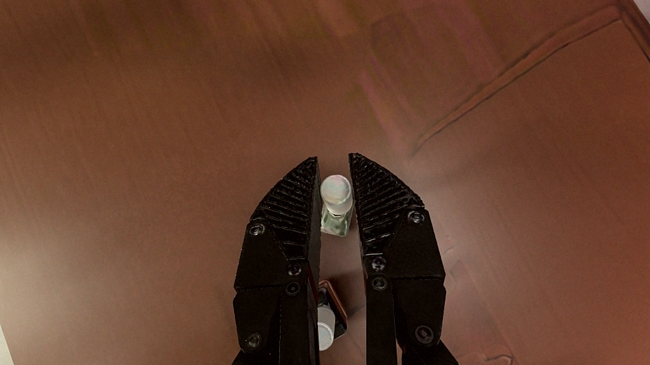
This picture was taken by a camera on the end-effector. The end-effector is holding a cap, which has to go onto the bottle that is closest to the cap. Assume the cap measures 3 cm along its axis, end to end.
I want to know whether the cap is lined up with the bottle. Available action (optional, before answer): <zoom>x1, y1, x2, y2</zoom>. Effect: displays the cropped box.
<zoom>280, 150, 380, 250</zoom>
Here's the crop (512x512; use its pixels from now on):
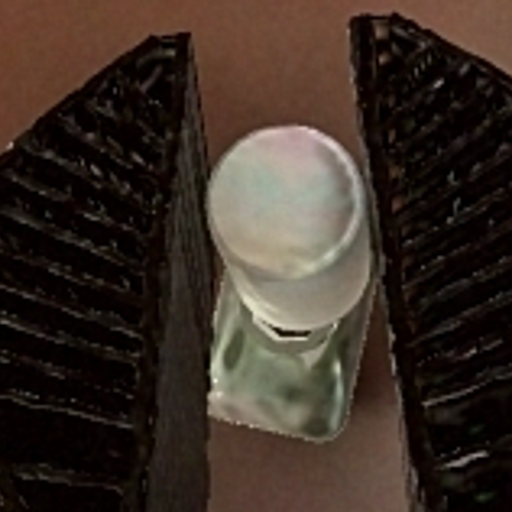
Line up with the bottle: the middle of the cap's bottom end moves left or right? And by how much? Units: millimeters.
1.5 mm left
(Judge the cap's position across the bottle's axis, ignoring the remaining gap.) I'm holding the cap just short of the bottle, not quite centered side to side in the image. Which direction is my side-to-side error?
Rightward.
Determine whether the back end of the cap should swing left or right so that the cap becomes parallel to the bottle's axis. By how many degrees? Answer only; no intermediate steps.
2° right
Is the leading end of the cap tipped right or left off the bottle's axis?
Right
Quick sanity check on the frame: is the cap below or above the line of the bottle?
Above
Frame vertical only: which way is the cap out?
Toward the top
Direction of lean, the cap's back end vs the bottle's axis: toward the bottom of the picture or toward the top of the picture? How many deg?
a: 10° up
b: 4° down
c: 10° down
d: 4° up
a
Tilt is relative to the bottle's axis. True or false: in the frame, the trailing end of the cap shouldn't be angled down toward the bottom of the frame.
False
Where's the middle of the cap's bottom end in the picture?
(300, 262)
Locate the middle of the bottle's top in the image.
(288, 304)
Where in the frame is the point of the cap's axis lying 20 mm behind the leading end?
(290, 222)
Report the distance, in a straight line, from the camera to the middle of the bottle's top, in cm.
18.0 cm
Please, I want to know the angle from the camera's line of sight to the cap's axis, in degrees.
12
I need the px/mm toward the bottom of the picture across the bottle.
8.4
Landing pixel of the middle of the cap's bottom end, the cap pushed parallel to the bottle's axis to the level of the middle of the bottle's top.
(301, 263)
